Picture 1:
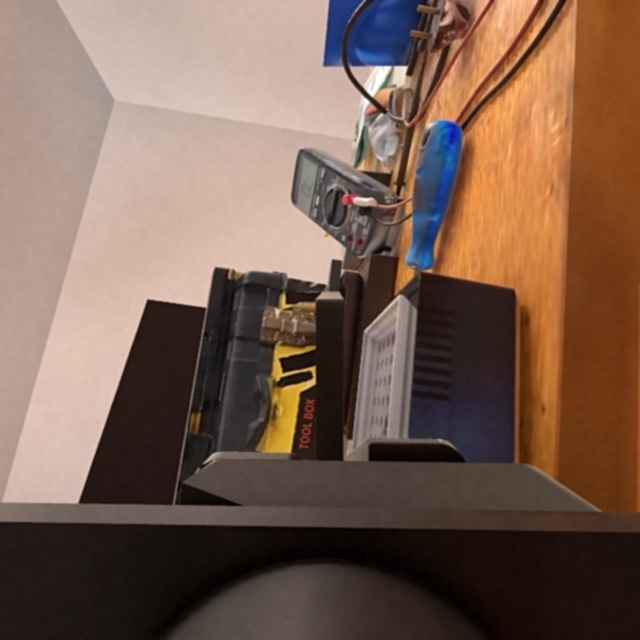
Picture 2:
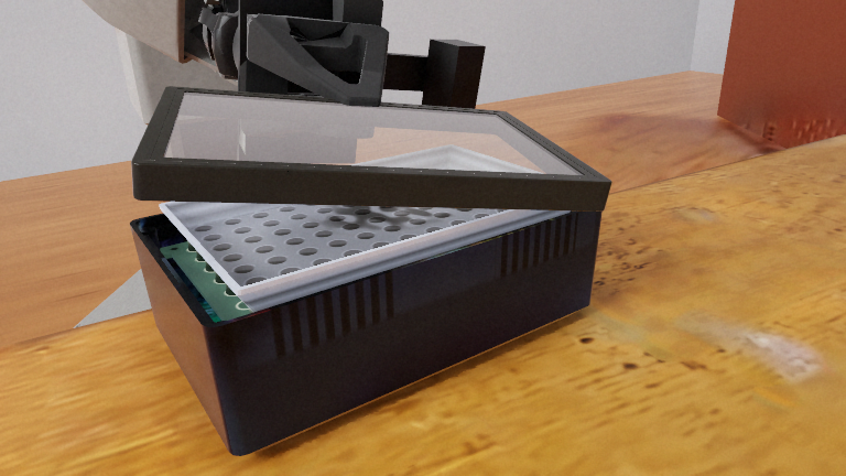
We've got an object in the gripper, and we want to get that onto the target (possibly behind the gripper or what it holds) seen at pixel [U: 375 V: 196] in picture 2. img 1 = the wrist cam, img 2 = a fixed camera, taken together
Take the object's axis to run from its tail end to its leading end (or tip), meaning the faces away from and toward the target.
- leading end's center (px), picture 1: (340, 438)
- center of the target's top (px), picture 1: (366, 441)
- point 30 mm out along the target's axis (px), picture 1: (305, 434)
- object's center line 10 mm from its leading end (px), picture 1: (319, 438)
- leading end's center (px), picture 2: (367, 157)
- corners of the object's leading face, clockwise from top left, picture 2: (166, 112), (501, 133), (607, 212), (131, 201)
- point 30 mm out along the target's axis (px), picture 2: (370, 110)
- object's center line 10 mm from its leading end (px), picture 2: (370, 129)
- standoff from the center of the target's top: 13 mm
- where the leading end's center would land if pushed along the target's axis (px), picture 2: (370, 193)
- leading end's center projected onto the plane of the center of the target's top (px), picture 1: (367, 442)

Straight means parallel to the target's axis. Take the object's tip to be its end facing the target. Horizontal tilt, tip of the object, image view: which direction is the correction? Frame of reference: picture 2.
Right

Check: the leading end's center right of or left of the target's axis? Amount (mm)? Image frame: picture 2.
2 mm left

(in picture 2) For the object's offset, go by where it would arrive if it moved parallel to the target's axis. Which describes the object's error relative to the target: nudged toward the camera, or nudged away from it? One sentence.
It's nudged away from the camera.

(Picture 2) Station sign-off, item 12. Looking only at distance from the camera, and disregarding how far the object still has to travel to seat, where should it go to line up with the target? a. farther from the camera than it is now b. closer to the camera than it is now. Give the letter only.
b

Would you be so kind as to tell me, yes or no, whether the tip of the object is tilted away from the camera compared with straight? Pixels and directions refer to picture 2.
Yes

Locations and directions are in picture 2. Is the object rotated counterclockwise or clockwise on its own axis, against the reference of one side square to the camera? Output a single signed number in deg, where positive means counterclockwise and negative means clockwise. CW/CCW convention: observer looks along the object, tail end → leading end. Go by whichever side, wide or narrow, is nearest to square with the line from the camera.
12

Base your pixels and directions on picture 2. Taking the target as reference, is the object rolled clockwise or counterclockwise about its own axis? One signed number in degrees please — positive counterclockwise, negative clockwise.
-19

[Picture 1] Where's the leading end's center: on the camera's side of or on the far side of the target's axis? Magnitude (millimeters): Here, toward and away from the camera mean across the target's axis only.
4 mm to the camera's side

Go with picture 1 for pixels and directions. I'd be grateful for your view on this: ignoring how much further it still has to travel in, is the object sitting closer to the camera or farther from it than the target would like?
closer
